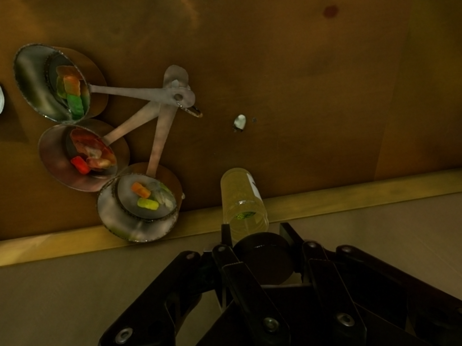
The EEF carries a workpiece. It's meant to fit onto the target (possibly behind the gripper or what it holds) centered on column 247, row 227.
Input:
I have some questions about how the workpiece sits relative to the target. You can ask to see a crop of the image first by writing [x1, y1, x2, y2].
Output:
[200, 190, 320, 310]
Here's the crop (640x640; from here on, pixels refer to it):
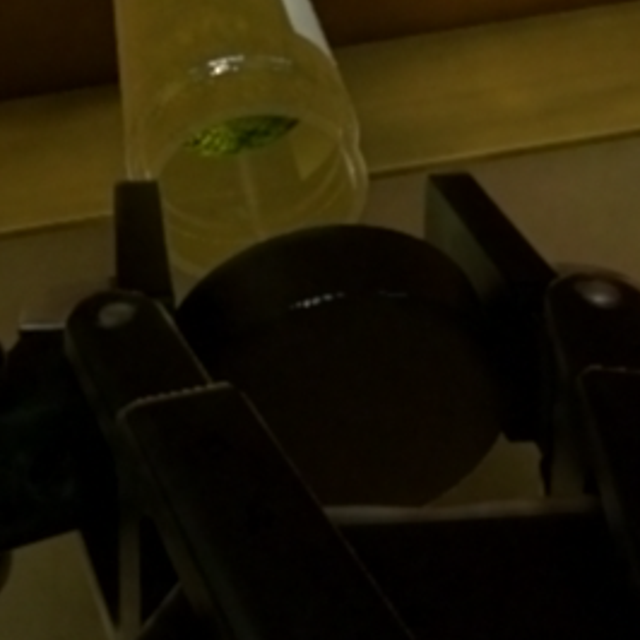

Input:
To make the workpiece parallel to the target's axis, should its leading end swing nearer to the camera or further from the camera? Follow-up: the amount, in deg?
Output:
0°

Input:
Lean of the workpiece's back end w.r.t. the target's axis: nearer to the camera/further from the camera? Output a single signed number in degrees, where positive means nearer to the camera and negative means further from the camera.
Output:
0

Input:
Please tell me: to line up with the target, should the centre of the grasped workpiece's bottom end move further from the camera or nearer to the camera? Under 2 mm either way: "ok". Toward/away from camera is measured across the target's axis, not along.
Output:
Further

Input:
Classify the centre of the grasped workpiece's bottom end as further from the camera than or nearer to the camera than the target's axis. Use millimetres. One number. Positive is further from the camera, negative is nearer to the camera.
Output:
-2.9

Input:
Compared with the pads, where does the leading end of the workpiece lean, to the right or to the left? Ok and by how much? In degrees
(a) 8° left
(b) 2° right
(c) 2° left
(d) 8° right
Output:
c
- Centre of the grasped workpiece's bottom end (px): [321, 347]
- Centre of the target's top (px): [254, 198]
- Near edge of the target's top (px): [230, 107]
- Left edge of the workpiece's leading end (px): [164, 385]
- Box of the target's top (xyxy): [139, 104, 368, 283]
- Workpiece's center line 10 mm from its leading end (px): [339, 411]
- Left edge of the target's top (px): [142, 226]
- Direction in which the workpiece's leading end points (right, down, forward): [-0.09, -0.43, 0.90]
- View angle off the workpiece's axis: 50°
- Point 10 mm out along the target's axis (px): [264, 241]
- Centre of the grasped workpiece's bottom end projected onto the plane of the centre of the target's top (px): [275, 179]
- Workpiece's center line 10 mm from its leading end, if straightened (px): [339, 410]
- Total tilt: 0°
